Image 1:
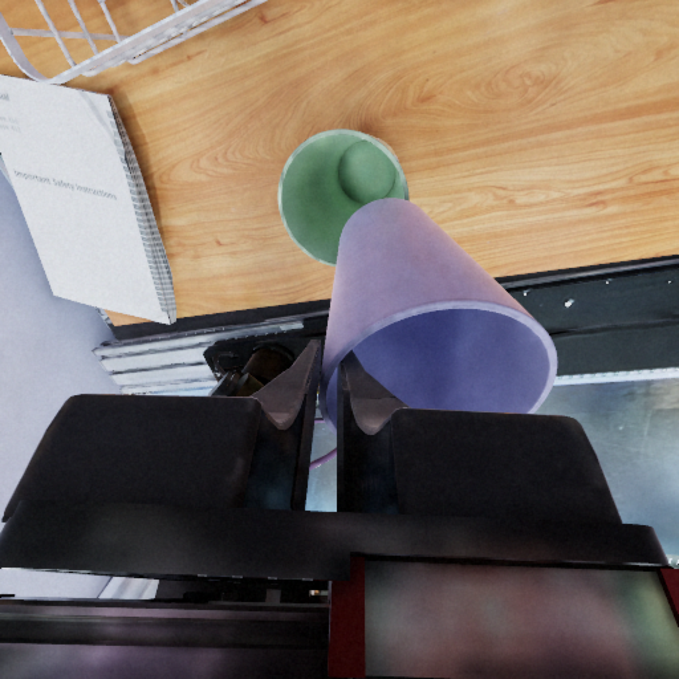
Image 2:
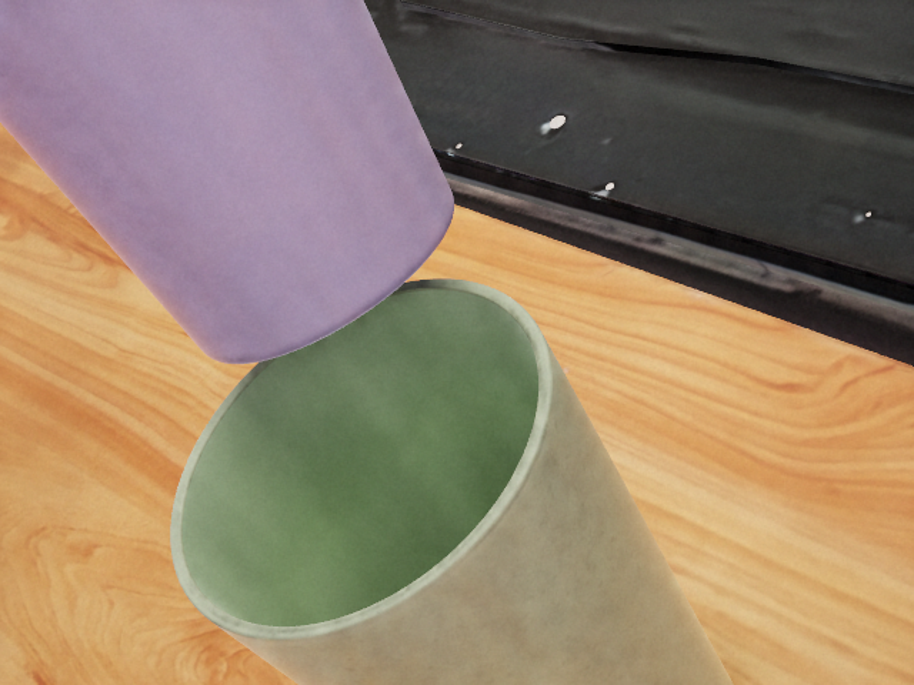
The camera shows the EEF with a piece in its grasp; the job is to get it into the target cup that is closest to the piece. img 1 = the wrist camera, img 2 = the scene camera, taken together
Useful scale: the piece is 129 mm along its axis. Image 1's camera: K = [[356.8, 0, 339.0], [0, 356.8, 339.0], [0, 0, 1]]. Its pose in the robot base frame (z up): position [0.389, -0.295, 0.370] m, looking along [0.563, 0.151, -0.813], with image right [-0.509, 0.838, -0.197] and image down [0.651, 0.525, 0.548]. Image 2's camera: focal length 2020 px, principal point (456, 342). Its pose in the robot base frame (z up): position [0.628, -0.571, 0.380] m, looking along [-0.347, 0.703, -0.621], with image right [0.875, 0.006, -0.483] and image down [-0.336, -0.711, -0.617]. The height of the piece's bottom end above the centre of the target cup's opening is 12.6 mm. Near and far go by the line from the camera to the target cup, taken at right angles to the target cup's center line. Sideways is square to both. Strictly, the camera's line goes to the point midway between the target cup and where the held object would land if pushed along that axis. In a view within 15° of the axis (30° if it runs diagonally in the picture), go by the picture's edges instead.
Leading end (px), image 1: (385, 244)
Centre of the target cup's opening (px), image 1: (341, 205)
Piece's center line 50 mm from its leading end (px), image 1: (398, 285)
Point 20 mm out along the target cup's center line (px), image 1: (335, 213)
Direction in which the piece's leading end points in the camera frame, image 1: [-0.04, -0.65, 0.76]
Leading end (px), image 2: (330, 276)
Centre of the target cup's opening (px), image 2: (353, 447)
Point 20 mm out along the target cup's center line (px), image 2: (299, 386)
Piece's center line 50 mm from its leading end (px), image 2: (200, 76)
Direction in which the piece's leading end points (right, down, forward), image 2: [0.49, 0.77, 0.41]
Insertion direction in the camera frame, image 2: [0.48, 0.62, 0.62]
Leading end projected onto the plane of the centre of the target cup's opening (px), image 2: (362, 314)
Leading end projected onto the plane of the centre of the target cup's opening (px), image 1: (387, 238)
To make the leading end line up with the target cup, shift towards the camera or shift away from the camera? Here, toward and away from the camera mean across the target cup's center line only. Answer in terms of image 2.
Towards
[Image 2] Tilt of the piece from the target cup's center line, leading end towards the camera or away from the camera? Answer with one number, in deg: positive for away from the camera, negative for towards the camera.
-14
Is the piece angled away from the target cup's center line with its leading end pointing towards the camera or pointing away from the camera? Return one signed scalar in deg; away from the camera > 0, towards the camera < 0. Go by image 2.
-14
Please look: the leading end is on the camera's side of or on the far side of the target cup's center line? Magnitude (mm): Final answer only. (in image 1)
Far side, 5 mm
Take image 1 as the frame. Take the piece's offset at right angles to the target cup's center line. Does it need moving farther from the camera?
No.
